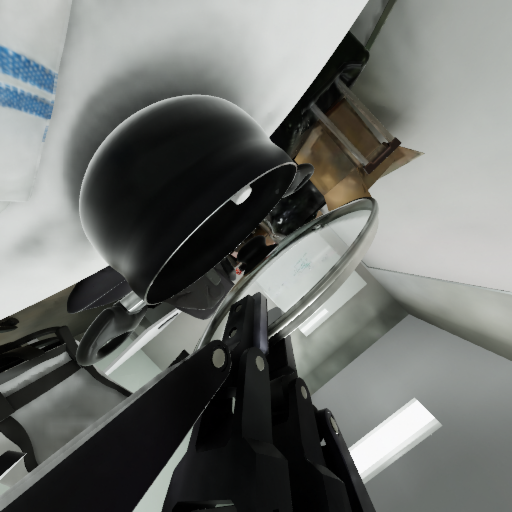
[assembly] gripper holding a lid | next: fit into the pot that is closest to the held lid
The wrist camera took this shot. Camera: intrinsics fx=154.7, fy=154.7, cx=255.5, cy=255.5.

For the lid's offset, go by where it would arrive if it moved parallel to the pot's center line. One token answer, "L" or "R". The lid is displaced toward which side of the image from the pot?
R

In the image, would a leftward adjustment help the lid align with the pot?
Yes
